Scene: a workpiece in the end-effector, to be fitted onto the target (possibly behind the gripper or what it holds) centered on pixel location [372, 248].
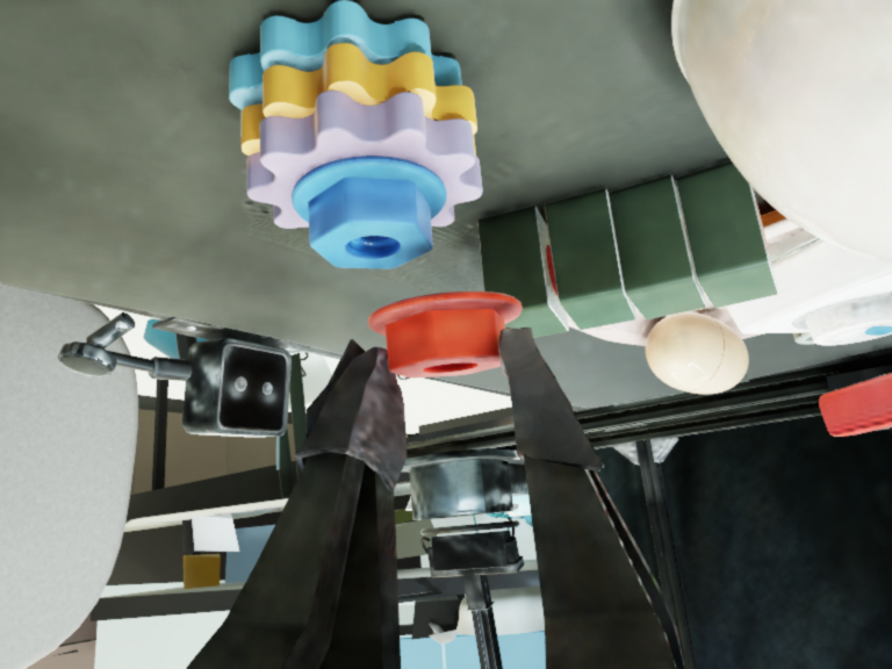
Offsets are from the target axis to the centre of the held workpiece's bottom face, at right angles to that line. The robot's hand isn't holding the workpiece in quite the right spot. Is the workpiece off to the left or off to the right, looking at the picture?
It's off to the right.
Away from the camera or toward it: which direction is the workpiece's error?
Away from the camera.
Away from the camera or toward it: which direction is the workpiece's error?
Away from the camera.
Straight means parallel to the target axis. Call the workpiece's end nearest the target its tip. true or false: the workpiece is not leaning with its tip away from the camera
true
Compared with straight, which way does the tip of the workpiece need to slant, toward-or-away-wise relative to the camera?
Away from the camera
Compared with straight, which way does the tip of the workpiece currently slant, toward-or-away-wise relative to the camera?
Toward the camera
